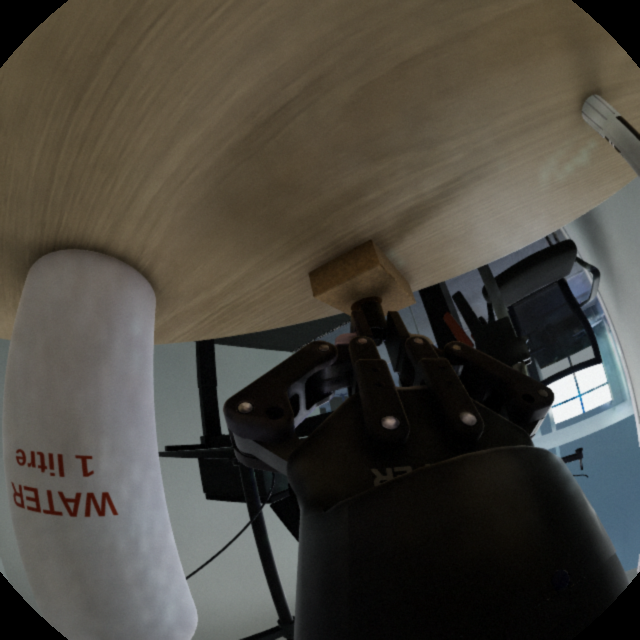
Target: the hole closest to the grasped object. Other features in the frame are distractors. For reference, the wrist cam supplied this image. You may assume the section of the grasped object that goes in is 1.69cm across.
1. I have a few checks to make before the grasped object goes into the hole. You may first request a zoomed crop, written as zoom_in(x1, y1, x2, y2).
zoom_in(310, 270, 410, 370)
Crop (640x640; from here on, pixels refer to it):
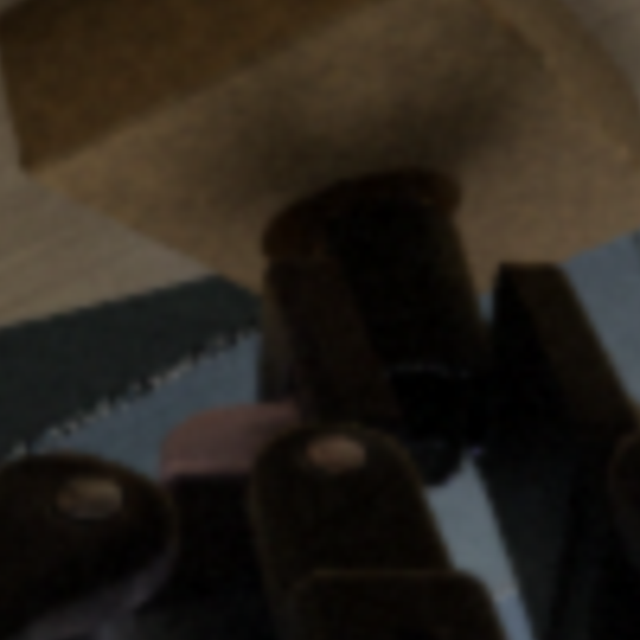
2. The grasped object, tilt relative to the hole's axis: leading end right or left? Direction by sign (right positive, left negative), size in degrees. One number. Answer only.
+6
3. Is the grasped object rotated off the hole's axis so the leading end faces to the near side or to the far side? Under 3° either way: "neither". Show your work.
If it were straight, the grasped object would be seen about 67° from end-on
It's seen about 47° from end-on
Its tail end leans 67 - 47 = 20° to the near side, so its leading end points to the far side
Answer: Far side
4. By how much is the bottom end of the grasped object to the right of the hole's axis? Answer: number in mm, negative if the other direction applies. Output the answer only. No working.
+1.8
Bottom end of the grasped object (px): (387, 247)
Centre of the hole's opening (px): (361, 221)
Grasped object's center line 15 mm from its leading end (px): (403, 357)
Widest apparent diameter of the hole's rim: 213 px
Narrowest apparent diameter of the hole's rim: 85 px
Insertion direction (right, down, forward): [-0.19, -0.90, 0.39]
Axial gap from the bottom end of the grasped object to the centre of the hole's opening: 5.3 mm
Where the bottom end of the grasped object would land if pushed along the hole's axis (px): (374, 203)
